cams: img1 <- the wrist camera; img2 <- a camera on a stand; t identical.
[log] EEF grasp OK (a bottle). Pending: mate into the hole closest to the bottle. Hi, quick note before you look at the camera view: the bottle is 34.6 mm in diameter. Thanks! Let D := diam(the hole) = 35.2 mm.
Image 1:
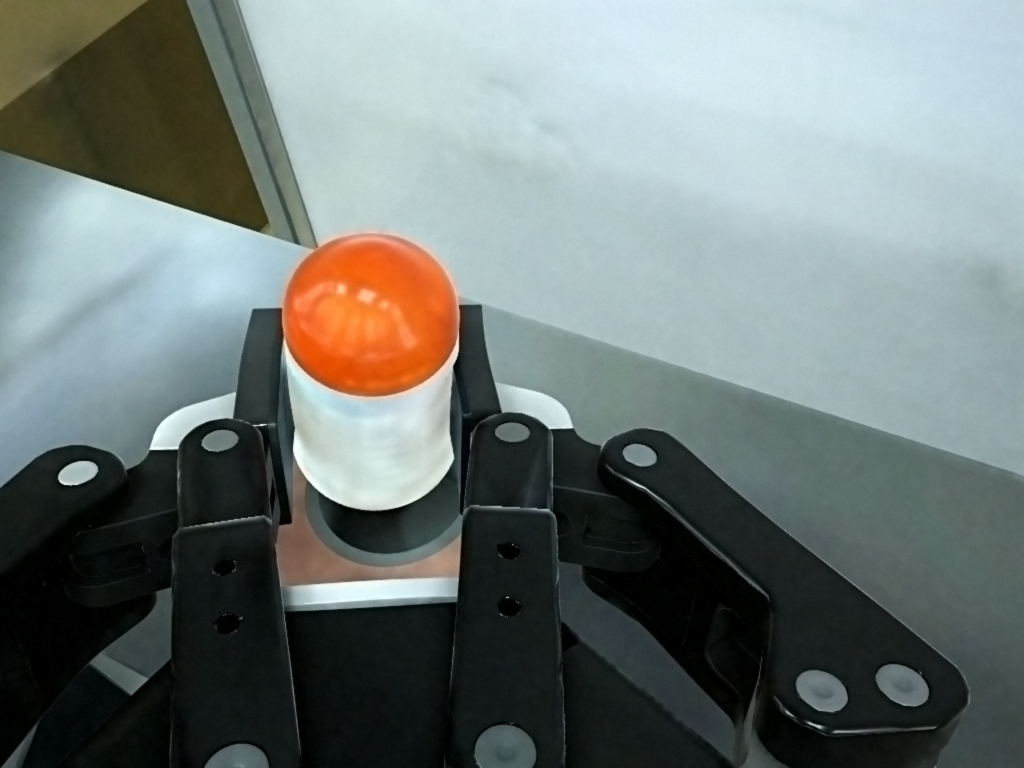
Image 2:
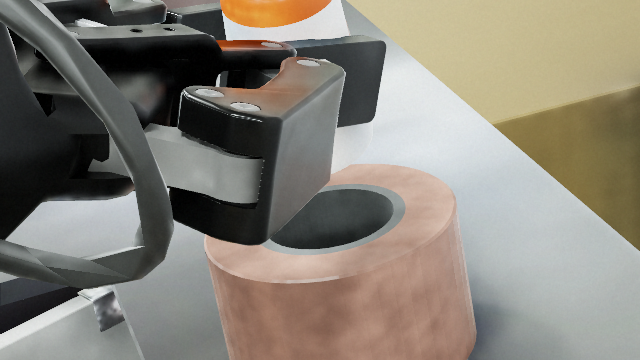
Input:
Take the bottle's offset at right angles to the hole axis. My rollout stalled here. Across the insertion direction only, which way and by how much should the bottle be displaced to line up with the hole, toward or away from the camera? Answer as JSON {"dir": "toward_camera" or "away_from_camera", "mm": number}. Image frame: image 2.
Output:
{"dir": "away_from_camera", "mm": 1}

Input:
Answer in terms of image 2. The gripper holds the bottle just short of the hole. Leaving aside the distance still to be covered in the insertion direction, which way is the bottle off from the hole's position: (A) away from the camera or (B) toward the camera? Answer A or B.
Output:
B

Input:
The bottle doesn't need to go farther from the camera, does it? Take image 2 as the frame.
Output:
Yes, it does.

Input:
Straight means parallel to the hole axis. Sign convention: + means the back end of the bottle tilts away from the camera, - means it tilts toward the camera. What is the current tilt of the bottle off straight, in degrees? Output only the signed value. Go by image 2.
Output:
-13

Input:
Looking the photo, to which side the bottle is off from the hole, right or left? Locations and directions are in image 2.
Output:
Left
